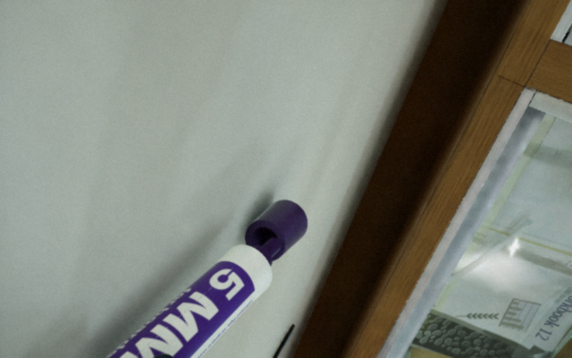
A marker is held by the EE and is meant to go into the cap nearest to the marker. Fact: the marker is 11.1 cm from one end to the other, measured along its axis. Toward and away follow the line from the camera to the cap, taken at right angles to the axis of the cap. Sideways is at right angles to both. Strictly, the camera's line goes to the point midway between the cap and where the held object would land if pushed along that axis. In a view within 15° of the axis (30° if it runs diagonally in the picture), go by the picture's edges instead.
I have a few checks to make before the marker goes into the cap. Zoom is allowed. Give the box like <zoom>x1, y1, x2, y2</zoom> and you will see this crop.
<zoom>220, 180, 360, 320</zoom>
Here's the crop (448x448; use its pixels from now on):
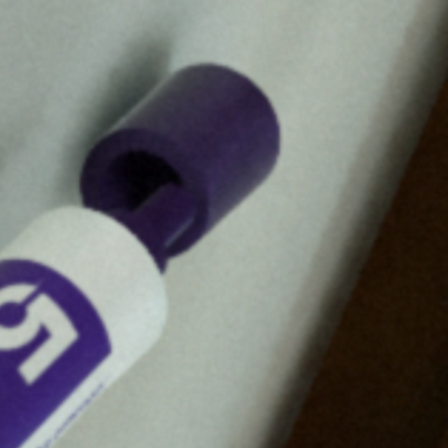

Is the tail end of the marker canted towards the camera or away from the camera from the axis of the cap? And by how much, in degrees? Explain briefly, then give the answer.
Leading end at [184, 195]
30 mm back along its center line: [34, 339]
If it were straight, that would be at [66, 311]
The difference has a component of 45.6 px away from the camera
At about 8.68 px/mm, that's 45.6 / 8.68 = 5.3 mm
Its tail end leans asin(5.3 / 30) = 10° that way, so its leading end points towards the camera
Answer: 10° away

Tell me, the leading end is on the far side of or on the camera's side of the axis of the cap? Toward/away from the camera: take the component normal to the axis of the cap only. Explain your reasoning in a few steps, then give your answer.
Leading end at [184, 195], cap at [142, 196]
Gap along the axis ≈ 7.9 mm
Pushed straight in, it lands at [210, 171]
Its miss has a component of 66.3 px towards the camera
Scale that way ≈ 7.44 px/mm
Offset = 66.3 / 7.44 = 8.9 mm
Answer: camera's side
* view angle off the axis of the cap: 32°
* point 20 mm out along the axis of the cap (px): [68, 263]
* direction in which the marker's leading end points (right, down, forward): [0.46, -0.35, 0.82]
